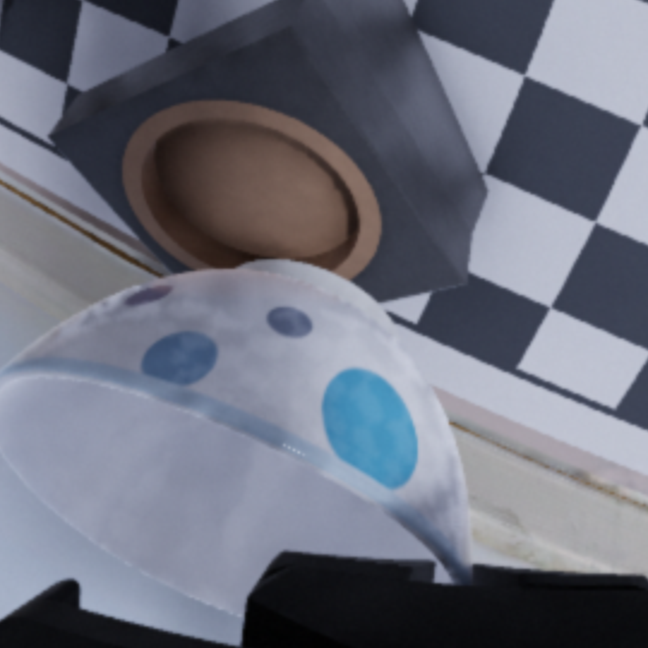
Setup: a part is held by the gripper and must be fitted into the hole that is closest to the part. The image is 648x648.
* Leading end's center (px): (307, 327)
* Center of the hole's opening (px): (246, 208)
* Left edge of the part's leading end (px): (220, 287)
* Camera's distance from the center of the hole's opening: 22.8 cm
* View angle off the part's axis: 54°

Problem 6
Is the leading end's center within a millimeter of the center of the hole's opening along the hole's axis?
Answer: No
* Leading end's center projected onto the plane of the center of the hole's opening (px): (333, 240)

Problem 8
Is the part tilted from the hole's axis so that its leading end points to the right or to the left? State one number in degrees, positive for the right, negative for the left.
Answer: 7

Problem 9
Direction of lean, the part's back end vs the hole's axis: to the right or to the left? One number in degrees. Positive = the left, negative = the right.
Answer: 7

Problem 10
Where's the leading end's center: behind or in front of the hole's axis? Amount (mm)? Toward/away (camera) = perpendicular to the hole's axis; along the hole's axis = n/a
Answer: Behind, 0.6 mm

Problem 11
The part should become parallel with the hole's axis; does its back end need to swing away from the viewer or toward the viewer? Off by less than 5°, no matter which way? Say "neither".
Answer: neither

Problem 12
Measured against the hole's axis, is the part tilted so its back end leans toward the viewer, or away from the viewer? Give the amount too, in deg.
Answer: Toward, 1°
